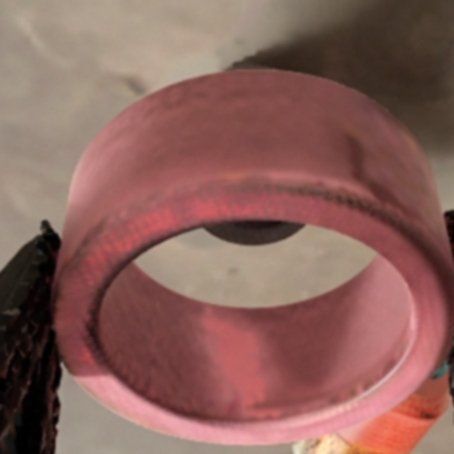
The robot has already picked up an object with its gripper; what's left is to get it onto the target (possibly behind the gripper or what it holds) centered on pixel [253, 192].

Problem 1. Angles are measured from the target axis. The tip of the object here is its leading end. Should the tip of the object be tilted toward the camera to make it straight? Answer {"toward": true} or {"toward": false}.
{"toward": false}
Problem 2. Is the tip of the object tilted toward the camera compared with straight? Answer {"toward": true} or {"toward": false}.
{"toward": true}
